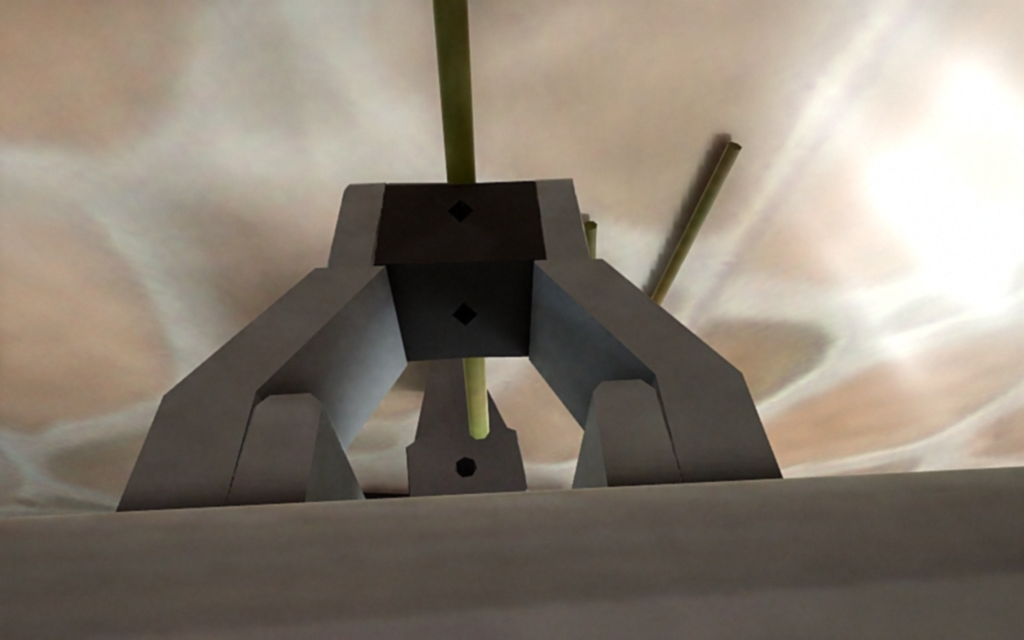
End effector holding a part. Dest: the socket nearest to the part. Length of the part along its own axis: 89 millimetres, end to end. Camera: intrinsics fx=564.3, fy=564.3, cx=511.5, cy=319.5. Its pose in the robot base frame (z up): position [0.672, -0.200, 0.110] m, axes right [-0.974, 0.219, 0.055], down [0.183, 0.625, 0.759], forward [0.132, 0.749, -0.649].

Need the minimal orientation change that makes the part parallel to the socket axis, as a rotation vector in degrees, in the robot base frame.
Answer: [-4, 1, -1]

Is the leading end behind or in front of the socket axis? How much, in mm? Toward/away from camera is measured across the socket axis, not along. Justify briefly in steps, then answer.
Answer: Leading end at (479, 431), socket at (465, 467)
Gap along the axis ≈ 21.0 mm
Pushed straight in, it lands at (481, 477)
Its miss has a component of 11.4 px toward the viewer
Scale that way ≈ 4.04 px/mm
Offset = 11.4 / 4.04 = 2.8 mm
Answer: 2.8 mm in front

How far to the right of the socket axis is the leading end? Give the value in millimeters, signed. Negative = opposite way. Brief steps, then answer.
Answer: Leading end at (479, 431), socket at (465, 467)
Gap along the axis ≈ 21.0 mm
Pushed straight in, it lands at (481, 477)
Its miss has a component of 14.9 px to the right
Scale that way ≈ 4.35 px/mm
Offset = 14.9 / 4.35 = 3.4 mm
Answer: 3.4

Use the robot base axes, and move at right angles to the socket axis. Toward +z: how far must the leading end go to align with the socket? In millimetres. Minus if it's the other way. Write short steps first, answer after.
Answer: Move to the right ≈ -3.4 mm, along [-0.97, 0.24, -0.05]
Move away from the viewer ≈ 2.8 mm, along [0.05, -0.01, -1.00]
z: -3.4 × -0.05 + 2.8 × -1.0 = -2.6 mm
Answer: -2.6

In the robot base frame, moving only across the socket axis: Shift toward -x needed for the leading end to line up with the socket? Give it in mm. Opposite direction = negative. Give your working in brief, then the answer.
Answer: Move to the right ≈ -3.4 mm, along [-0.97, 0.24, -0.05]
Move away from the viewer ≈ 2.8 mm, along [0.05, -0.01, -1.00]
x: -3.4 × -0.97 + 2.8 × 0.05 = 3.4 mm
Answer: -3.4

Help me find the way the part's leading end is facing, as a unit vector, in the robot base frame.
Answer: [0.23, 0.97, 0.08]

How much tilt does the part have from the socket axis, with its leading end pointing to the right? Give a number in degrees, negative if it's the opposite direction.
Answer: 1

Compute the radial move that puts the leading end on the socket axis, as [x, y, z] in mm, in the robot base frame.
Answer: [3.5, -0.9, -2.6]

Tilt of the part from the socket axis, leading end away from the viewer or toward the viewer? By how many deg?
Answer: 5° toward

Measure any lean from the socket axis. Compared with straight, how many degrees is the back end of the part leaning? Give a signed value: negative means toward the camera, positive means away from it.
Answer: +5°

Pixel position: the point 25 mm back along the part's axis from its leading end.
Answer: (473, 347)

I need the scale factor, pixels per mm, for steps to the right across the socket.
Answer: 4.3

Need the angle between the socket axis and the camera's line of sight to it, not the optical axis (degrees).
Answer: 26

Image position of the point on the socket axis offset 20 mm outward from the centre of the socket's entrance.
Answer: (461, 423)

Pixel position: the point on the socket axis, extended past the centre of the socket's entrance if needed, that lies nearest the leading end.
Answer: (461, 420)
